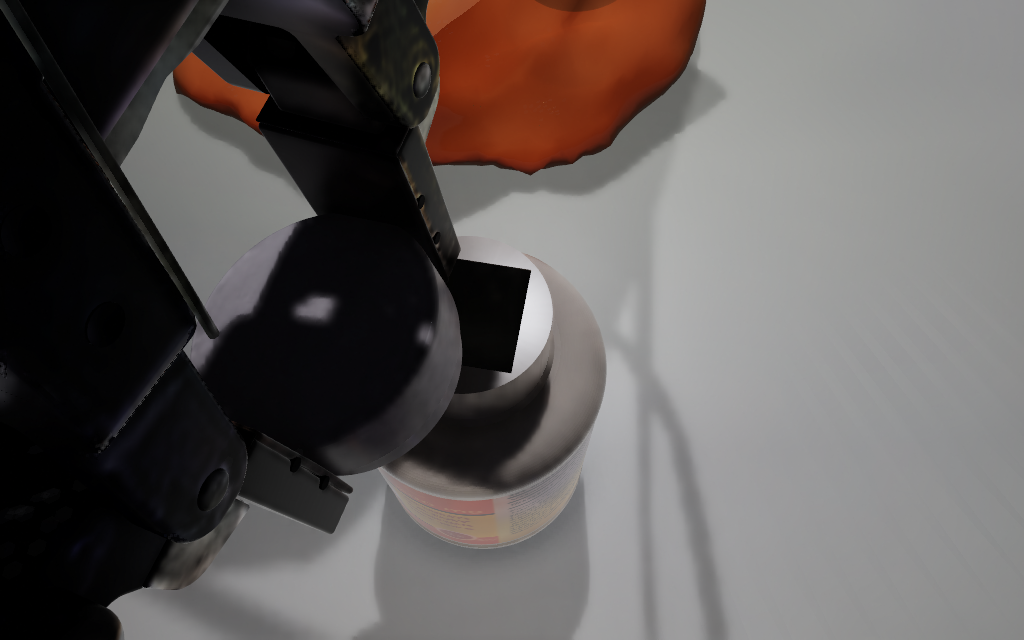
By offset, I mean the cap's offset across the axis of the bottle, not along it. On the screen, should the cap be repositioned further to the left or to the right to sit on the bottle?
It should be repositioned further to the right.
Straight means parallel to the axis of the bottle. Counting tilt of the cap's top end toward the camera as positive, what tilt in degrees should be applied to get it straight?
7°
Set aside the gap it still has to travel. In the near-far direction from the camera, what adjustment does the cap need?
Move it farther from the camera.
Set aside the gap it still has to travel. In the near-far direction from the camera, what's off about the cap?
It's too near the camera.
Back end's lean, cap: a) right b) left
b
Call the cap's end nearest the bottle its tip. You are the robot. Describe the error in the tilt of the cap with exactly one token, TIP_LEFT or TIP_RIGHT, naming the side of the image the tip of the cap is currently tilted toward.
TIP_RIGHT
